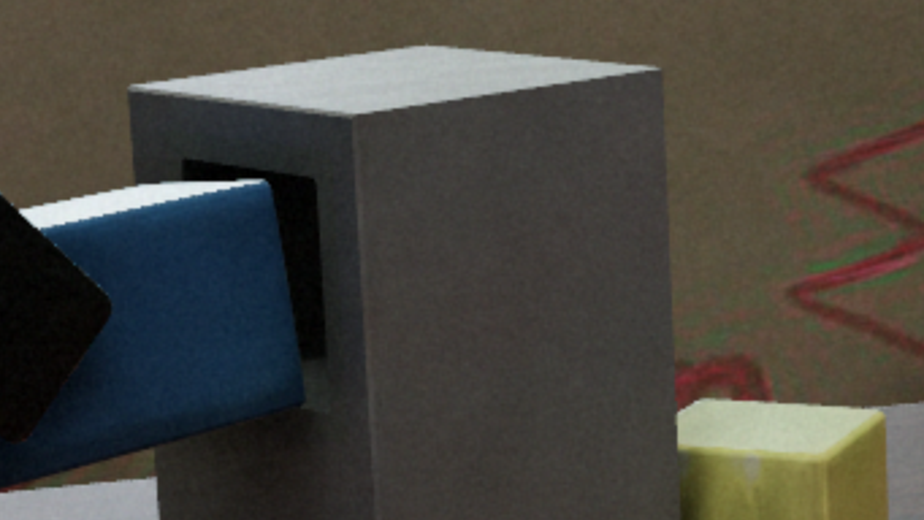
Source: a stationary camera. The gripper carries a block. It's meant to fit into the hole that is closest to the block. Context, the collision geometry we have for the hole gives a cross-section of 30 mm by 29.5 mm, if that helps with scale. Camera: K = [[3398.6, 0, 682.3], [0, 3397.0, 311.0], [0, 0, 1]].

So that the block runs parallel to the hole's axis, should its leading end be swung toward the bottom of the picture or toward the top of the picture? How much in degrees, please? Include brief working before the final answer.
Leading end at (228, 292)
10 mm back along its center line: (163, 307)
If it were straight, that would be at (162, 304)
The difference has a component of 3.6 px toward the bottom of the picture
At about 8.0 px/mm, that's 3.6 / 8.0 = 0.4 mm
Its rear end leans asin(0.4 / 10) = 2° that way, so its leading end points toward the top of the picture
Final answer: 2° down

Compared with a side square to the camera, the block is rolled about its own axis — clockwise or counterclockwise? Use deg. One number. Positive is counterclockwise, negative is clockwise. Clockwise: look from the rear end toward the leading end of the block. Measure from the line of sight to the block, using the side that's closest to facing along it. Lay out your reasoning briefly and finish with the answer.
Across its leading end, its midline runs from (209, 180) to (246, 402)
Square to the camera, that would run from (200, 182) to (255, 401)
So it's rolled about 8° clockwise
Final answer: -8

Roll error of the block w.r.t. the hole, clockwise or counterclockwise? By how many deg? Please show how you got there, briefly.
Across its leading end, its midline runs from (209, 180) to (246, 402)
Matched to the hole, that would run from (216, 181) to (239, 401)
So it's rolled about 6° counterclockwise
Final answer: 6° counterclockwise
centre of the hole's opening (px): (254, 283)
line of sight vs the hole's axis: 56°
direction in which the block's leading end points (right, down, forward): [0.72, -0.20, 0.66]

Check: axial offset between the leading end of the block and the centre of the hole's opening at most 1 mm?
no
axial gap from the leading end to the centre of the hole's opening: 3.9 mm
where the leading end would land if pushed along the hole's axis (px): (253, 287)
